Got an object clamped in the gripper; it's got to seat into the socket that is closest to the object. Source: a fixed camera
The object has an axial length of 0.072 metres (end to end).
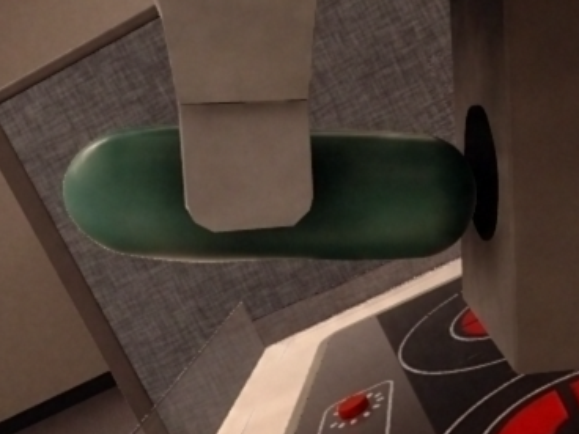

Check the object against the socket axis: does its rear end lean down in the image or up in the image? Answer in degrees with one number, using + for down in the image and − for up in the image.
-5

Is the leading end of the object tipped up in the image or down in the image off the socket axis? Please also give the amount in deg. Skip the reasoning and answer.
Down, 5°

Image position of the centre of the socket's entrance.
[479, 170]

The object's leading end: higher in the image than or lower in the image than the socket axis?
Lower

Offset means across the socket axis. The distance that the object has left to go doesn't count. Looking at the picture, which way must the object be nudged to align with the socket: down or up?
Up

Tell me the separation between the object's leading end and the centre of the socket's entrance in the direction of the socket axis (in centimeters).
0.11 cm

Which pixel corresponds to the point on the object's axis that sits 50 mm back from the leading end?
[197, 192]

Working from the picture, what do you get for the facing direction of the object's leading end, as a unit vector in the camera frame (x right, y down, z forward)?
[0.99, 0.01, 0.16]

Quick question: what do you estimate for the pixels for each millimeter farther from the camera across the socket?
1.3

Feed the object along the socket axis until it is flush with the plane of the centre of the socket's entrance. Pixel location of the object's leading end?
[479, 195]

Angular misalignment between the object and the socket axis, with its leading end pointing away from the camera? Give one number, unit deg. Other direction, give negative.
6

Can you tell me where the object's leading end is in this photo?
[473, 195]

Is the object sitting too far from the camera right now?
Yes

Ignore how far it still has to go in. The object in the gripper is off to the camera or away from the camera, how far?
Away from the camera, 2.1 mm.
